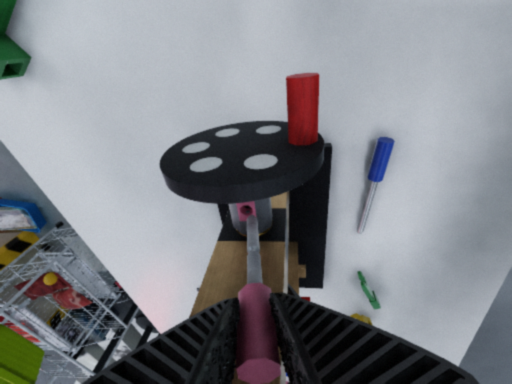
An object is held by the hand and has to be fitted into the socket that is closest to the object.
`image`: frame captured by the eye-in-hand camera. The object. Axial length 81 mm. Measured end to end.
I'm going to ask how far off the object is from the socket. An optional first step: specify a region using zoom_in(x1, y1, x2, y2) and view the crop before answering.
zoom_in(180, 190, 280, 290)
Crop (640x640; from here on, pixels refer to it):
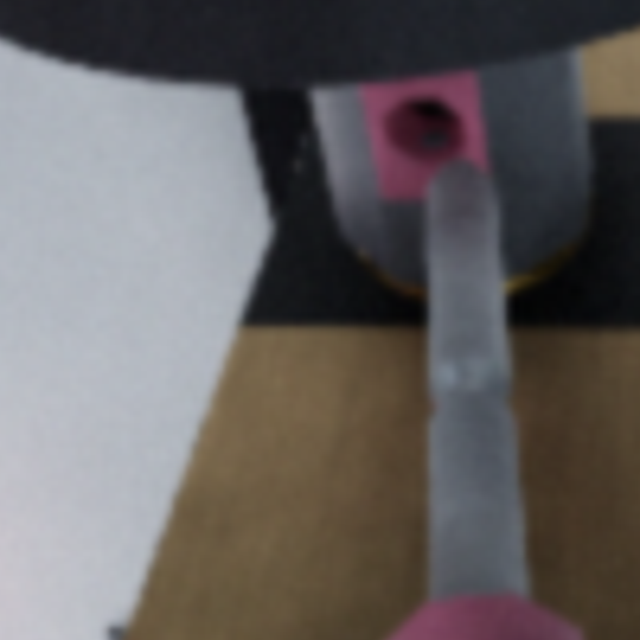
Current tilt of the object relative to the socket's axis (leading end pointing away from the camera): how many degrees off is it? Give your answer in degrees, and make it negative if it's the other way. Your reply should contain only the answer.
+10
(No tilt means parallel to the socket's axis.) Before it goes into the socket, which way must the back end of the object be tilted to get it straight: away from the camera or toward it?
The back end must be tilted 10° away from the camera.
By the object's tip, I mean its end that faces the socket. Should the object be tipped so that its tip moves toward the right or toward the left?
Its tip should move toward the right.
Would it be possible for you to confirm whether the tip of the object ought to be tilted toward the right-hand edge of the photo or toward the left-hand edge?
It ought to be tilted toward the right-hand edge.
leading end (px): (460,171)
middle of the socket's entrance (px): (425,132)
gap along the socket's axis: 4.7 mm
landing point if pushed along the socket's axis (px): (467,139)
